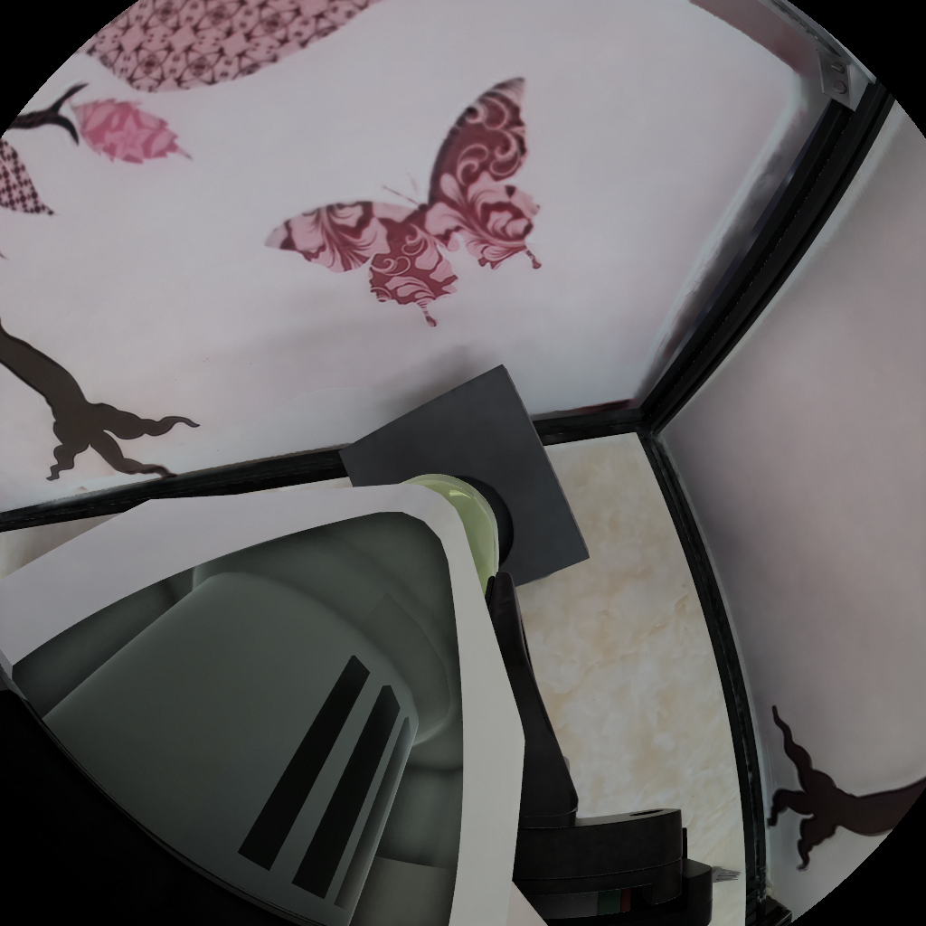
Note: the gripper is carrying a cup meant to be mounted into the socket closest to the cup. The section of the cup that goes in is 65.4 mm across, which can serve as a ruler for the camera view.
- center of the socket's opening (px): [458, 530]
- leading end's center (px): [440, 528]
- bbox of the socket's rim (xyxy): [406, 475, 513, 581]
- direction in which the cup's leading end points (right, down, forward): [0.22, -0.27, 0.94]
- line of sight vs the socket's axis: 20.7°
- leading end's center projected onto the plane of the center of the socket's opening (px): [454, 518]
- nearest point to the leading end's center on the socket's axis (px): [445, 542]
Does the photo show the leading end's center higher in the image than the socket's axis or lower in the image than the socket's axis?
higher
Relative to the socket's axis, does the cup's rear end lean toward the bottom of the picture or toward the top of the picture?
down
